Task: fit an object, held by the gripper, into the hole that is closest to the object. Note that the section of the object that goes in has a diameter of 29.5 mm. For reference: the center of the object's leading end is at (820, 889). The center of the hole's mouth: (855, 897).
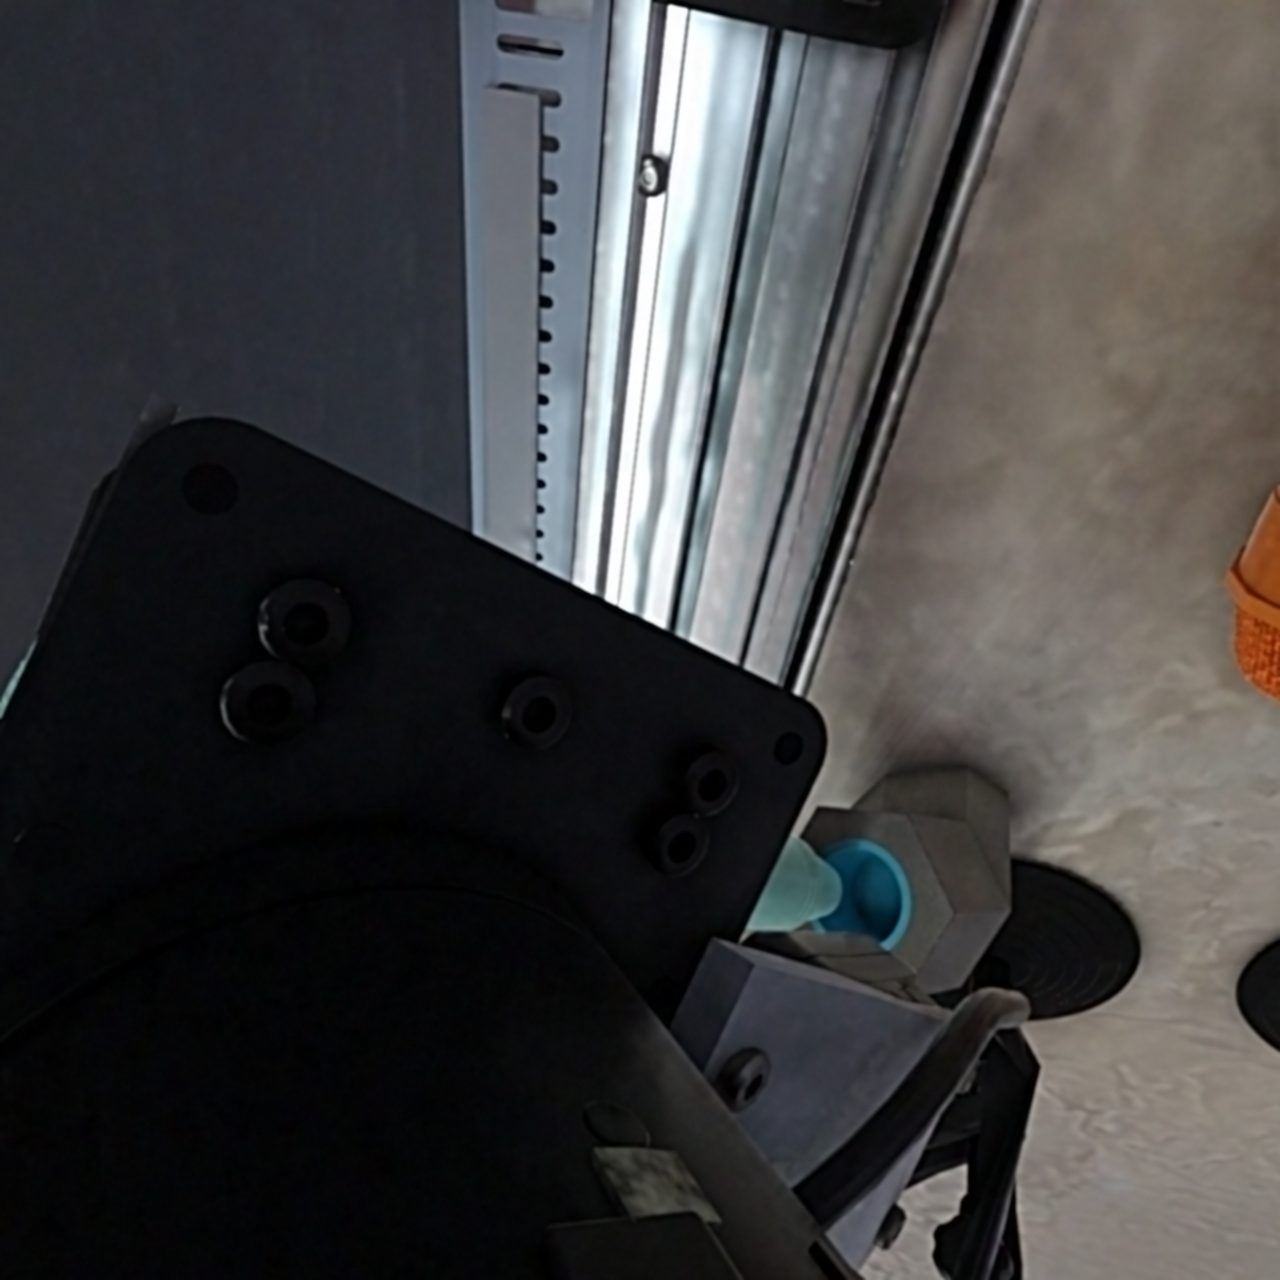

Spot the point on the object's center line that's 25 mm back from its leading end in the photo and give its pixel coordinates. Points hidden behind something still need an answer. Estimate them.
(782, 882)
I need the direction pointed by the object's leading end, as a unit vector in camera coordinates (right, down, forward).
[0.62, 0.30, 0.73]
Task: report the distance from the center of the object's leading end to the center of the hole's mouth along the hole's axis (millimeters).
1.1 mm
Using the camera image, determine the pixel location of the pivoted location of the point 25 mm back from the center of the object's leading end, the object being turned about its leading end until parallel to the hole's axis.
(780, 889)
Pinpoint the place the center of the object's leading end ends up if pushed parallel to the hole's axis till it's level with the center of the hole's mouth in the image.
(821, 889)
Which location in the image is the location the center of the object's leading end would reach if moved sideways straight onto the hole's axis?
(854, 897)
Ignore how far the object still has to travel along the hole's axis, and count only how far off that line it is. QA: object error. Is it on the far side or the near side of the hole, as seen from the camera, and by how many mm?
Far side, 12.1 mm
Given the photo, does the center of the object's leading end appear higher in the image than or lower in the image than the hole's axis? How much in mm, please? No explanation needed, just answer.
Higher, 2.6 mm
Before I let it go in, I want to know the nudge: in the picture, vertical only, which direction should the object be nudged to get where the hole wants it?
Down
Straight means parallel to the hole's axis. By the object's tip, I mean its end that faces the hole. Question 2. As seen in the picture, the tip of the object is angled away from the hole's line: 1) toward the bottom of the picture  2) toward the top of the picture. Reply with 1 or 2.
1
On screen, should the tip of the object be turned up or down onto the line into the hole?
up
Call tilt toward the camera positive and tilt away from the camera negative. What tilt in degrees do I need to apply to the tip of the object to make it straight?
+1.8°
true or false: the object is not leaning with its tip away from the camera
false
